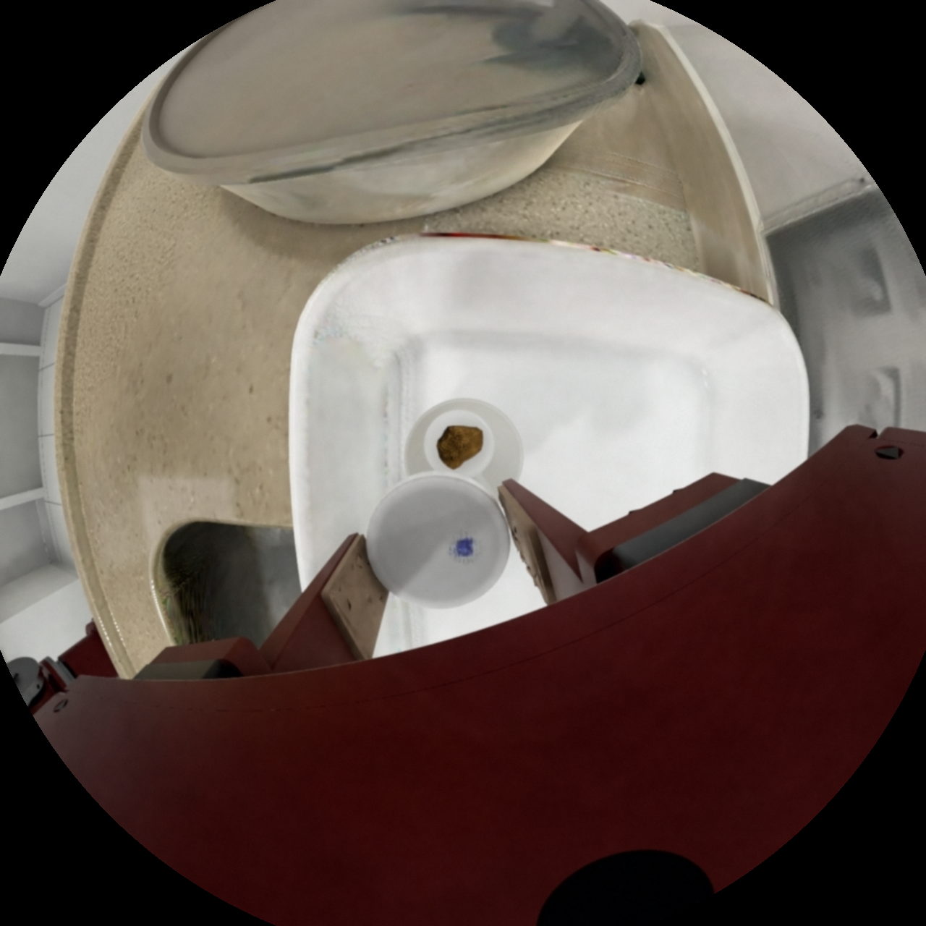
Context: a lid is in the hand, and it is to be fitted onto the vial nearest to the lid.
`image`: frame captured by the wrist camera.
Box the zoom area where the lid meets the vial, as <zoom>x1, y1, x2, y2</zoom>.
<zoom>250, 290, 670, 710</zoom>
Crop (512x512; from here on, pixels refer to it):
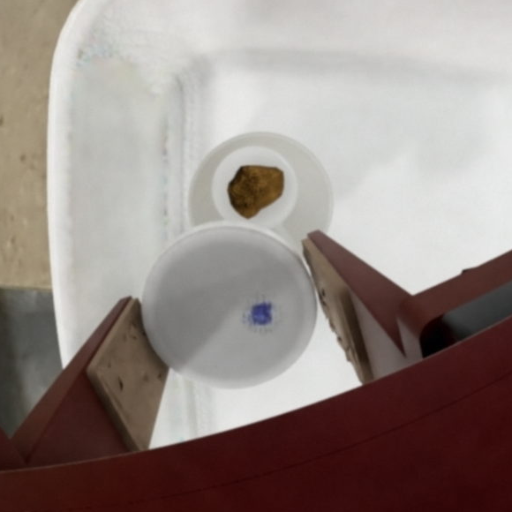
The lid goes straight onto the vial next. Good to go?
No. Shift the lid 8.6 mm right and 24.2 mm toward the top of the picture. Then push it straight on.
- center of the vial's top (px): [261, 205]
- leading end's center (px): [229, 302]
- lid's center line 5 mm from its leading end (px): [229, 309]
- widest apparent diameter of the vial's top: 148 px
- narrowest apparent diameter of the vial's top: 143 px
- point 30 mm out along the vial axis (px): [268, 225]
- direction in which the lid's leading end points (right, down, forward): [-0.05, -0.13, 0.99]
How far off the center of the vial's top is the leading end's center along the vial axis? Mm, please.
Can't tell exactly from nearly end-on: about 0 to 11 mm. A look from the side would help.
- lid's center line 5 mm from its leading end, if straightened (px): [229, 309]
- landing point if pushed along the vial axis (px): [230, 292]
